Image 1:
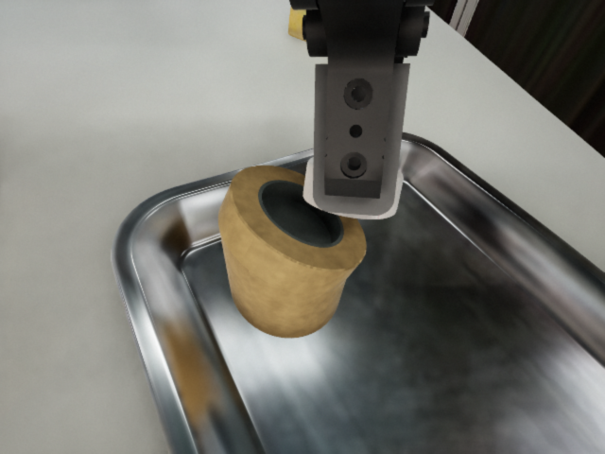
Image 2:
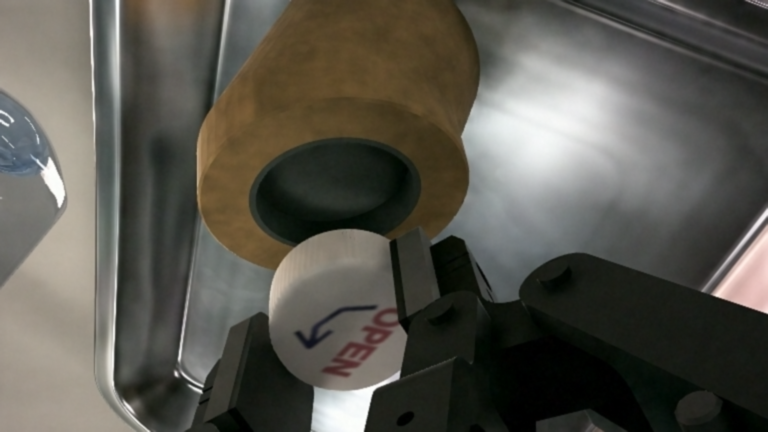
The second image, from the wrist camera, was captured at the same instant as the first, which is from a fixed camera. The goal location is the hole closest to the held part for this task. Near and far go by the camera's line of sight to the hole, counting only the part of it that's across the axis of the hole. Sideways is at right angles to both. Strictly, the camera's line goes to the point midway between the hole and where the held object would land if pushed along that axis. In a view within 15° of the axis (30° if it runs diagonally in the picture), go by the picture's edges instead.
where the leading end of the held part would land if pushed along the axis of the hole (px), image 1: (325,234)
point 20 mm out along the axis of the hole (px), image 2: (346,276)
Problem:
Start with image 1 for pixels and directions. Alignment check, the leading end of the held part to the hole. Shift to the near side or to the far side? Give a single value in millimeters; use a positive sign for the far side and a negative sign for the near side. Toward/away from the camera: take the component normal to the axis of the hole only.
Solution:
4.8
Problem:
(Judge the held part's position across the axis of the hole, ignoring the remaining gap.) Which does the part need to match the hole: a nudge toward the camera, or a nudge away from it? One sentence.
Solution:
It needs a nudge away from the camera.
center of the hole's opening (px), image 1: (303,211)
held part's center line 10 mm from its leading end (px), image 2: (348,323)
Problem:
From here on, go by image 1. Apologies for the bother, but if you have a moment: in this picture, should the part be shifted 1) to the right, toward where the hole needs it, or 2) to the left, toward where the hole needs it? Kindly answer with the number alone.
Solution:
2
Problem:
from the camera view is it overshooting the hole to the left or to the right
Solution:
to the right
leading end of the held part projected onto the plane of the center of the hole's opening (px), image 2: (337,235)
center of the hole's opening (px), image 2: (336,198)
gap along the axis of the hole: 16.4 mm
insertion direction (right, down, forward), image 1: [-0.45, 0.70, 0.55]
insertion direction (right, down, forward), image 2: [-0.13, -0.78, 0.62]
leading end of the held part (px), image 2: (345,296)
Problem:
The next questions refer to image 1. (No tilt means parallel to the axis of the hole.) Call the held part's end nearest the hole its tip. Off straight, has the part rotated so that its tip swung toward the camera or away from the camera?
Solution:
Toward the camera
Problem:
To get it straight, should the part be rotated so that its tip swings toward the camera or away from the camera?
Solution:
Away from the camera
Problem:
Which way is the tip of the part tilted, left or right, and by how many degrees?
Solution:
Right, 24 degrees
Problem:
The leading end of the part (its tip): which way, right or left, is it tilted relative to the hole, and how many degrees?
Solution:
Right, 24°
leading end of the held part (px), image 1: (349,201)
